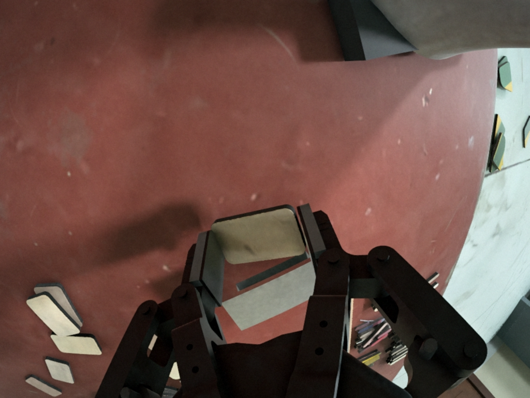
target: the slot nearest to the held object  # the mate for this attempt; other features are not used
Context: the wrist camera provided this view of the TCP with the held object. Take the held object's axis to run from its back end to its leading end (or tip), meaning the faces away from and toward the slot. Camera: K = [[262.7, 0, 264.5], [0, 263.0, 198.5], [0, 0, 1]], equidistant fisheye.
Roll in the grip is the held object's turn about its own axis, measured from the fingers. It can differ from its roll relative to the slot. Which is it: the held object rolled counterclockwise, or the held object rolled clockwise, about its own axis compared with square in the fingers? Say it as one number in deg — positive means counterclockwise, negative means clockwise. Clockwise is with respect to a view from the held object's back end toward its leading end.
-15

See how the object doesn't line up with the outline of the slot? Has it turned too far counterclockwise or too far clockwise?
clockwise

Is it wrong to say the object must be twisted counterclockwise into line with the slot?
No
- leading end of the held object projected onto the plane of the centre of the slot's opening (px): [275, 278]
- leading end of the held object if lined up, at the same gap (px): [263, 250]
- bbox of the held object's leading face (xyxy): [230, 248, 306, 264]
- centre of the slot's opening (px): [272, 271]
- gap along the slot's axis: 19.0 mm
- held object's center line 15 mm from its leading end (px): [257, 235]

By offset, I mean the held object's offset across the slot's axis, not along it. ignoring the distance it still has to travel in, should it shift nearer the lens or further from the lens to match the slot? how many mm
further from the lens, 7.2 mm

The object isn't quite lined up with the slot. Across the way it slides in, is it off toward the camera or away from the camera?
toward

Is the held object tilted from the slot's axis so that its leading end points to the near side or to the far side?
near side
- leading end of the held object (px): [266, 257]
